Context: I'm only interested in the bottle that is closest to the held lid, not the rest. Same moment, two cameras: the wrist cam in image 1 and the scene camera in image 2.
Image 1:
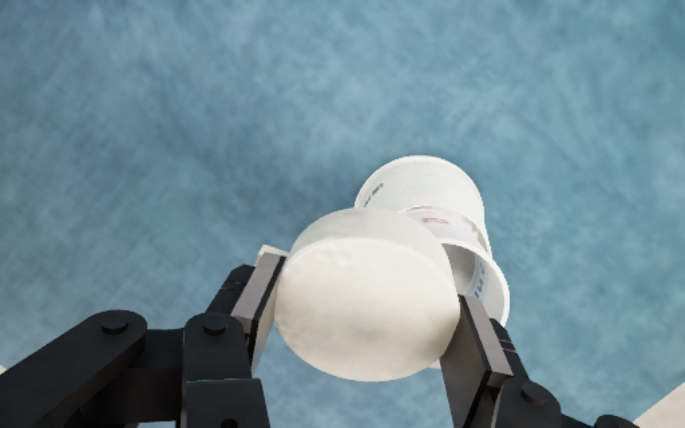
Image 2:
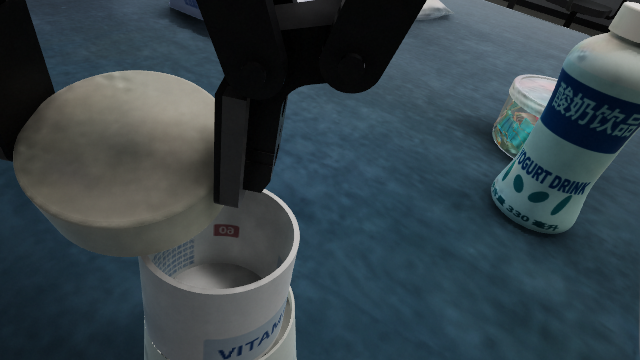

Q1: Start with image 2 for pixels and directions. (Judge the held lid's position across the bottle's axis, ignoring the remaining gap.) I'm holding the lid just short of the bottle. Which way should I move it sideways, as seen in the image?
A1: Right.
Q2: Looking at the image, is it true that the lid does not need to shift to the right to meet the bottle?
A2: No
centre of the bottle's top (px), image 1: (438, 305)
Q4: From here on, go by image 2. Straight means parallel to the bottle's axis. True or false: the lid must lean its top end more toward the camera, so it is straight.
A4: False
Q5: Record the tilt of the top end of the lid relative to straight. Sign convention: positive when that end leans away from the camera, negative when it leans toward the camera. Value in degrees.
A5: -15.9°
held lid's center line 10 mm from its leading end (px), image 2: (136, 157)
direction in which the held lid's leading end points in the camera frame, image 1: [0.10, -0.50, 0.86]
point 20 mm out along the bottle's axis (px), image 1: (448, 333)
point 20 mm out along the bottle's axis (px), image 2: (224, 177)
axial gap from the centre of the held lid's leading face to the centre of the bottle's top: 0.0078 m
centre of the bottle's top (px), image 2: (221, 227)
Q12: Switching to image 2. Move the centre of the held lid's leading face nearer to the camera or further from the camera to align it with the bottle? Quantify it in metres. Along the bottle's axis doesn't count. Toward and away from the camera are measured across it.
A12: nearer, 0.0161 m
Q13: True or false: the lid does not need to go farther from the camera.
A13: True
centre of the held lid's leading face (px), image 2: (143, 177)
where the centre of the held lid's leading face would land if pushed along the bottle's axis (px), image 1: (367, 269)
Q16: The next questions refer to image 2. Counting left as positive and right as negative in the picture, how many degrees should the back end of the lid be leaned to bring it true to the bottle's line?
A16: -5.2°
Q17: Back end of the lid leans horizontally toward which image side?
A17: Left
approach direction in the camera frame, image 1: [0.05, -0.23, 0.97]
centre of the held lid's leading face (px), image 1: (367, 277)
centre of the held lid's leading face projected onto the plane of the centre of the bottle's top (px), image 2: (145, 196)
